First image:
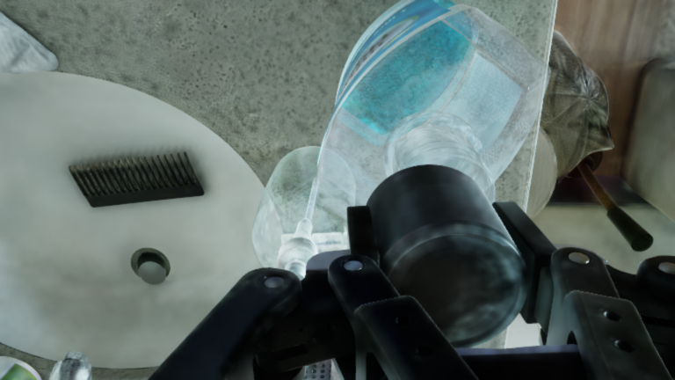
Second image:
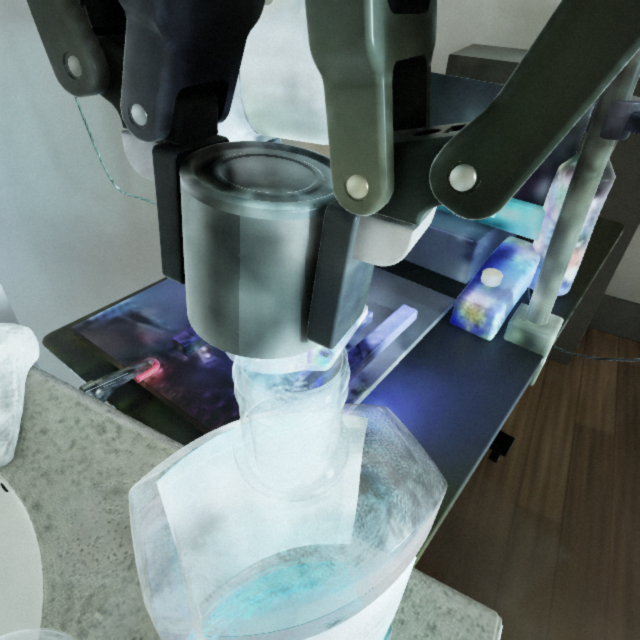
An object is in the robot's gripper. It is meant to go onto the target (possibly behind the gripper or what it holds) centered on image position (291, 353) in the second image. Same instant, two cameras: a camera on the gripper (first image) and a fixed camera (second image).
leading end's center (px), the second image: [263, 310]
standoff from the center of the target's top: 14.1 mm
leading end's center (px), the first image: [426, 221]
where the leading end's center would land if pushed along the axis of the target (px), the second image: [265, 346]

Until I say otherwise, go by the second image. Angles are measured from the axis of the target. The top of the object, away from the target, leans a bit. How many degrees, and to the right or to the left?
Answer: 4° to the right

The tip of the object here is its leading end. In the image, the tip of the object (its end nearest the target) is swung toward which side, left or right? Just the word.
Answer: left
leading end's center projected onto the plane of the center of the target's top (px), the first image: [421, 203]

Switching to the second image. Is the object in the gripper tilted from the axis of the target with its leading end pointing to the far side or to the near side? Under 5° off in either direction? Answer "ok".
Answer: ok

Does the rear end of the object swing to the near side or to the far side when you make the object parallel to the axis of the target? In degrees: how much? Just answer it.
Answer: 1° to the far side
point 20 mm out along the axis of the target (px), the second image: [291, 300]

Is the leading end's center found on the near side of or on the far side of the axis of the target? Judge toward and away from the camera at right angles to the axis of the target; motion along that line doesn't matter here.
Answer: far side

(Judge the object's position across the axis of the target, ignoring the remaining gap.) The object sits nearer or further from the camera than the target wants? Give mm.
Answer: Further, 3.7 mm.
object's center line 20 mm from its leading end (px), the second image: [266, 250]
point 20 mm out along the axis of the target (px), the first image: [455, 226]
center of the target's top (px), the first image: [446, 200]
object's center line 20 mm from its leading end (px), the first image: [437, 251]

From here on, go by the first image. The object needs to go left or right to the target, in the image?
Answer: Right
